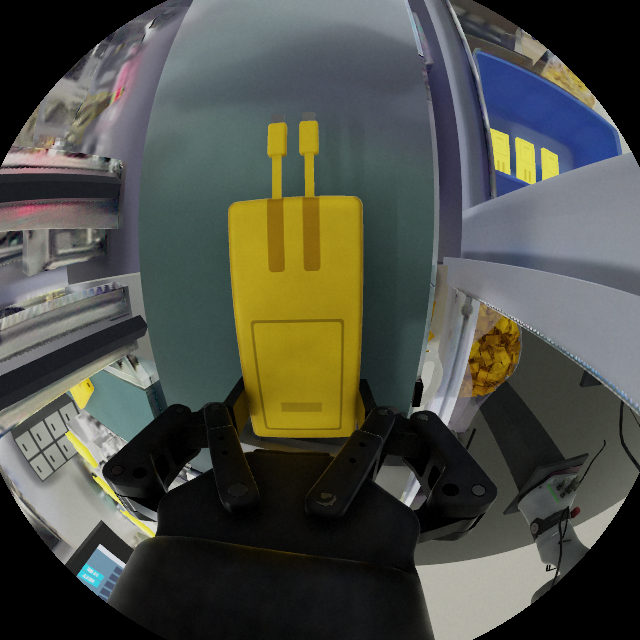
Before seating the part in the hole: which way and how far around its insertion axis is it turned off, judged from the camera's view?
counterclockwise 12°
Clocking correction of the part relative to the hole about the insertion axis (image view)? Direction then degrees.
CW 12 deg
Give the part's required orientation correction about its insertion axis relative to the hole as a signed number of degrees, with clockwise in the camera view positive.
12°
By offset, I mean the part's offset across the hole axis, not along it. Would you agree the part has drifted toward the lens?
No
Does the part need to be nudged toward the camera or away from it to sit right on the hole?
Toward it
